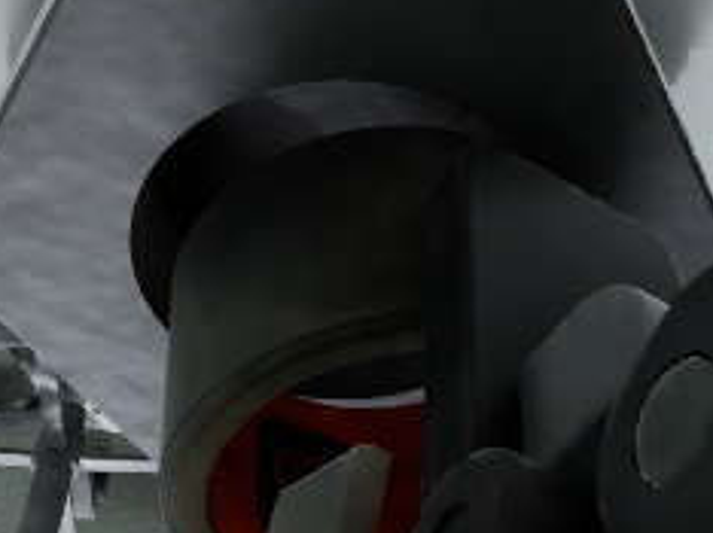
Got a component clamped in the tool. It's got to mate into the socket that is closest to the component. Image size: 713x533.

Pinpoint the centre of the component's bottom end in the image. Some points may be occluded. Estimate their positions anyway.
(385,294)
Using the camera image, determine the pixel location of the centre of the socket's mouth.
(344,259)
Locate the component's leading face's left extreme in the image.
(172,310)
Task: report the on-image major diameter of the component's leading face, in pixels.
419 px
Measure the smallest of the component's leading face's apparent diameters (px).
304 px
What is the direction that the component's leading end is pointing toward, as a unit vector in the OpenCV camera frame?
[-0.13, -0.61, 0.78]
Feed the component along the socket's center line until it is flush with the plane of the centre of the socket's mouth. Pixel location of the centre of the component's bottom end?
(384,276)
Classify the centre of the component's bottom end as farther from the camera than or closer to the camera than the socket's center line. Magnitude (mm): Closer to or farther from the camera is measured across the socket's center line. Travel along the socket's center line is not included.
farther, 2.8 mm
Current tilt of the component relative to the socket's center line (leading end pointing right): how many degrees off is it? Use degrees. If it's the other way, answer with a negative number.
-4
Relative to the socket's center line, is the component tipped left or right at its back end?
right
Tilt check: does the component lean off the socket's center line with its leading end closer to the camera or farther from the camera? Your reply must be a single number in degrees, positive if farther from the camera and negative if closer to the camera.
0
